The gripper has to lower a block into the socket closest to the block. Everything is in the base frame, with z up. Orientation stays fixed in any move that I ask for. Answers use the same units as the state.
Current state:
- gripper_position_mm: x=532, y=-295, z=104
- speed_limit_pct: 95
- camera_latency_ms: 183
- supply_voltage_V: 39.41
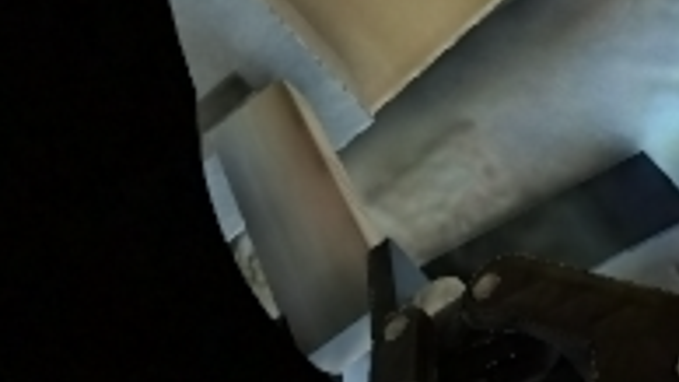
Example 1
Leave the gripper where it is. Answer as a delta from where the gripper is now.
x=0, y=0, z=0
